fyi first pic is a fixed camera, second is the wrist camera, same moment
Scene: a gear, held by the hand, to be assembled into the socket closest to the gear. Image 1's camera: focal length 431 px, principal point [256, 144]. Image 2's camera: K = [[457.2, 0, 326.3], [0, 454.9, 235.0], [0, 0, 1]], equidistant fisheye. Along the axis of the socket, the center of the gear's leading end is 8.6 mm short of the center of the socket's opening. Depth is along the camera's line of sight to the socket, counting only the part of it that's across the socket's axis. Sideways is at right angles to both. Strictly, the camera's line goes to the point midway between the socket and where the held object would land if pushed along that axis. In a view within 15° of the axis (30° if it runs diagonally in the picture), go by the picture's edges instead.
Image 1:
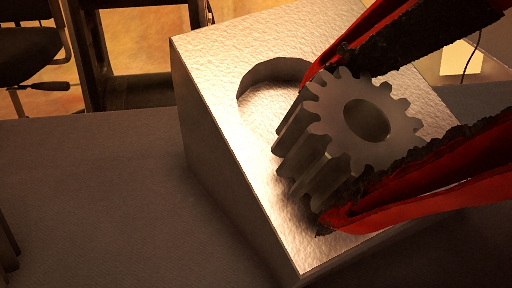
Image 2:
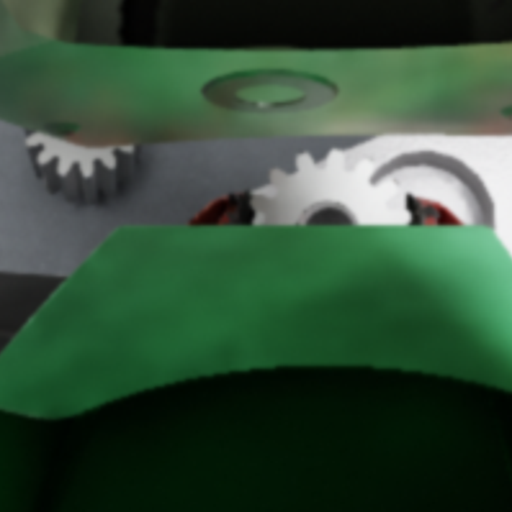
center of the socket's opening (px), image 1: [294, 101]
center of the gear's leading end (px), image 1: [328, 162]
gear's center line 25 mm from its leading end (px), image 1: [366, 120]
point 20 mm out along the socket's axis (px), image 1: [305, 69]
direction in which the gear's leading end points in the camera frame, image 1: [-0.32, 0.53, 0.79]
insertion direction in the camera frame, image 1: [-0.13, 0.49, 0.86]
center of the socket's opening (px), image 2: [427, 216]
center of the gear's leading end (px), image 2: [329, 232]
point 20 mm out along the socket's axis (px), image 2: [437, 199]
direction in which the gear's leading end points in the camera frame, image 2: [0.02, -0.01, 1.00]
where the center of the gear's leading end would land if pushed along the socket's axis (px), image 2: [331, 238]
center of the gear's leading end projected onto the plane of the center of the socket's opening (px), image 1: [321, 173]
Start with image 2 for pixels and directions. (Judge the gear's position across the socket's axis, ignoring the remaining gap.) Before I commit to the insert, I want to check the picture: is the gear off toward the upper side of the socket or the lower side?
It's off toward the lower side in the picture.
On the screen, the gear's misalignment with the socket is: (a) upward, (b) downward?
(b) downward
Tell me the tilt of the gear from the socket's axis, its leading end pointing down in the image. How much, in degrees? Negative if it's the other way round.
-11.4
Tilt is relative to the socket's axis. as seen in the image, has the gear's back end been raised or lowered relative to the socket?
it's been lowered.
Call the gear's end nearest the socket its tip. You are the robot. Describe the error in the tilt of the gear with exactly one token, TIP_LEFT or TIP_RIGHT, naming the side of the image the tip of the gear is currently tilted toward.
TIP_LEFT
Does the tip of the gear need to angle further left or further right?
Further right
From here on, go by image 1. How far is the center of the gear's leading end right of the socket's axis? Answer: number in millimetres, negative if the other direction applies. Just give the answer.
+21
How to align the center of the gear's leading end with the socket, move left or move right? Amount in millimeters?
left, 21 mm
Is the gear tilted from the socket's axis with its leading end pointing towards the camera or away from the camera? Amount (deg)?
towards, 8.5 degrees
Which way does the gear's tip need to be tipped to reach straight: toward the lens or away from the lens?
Away from the lens, by 8.5°.
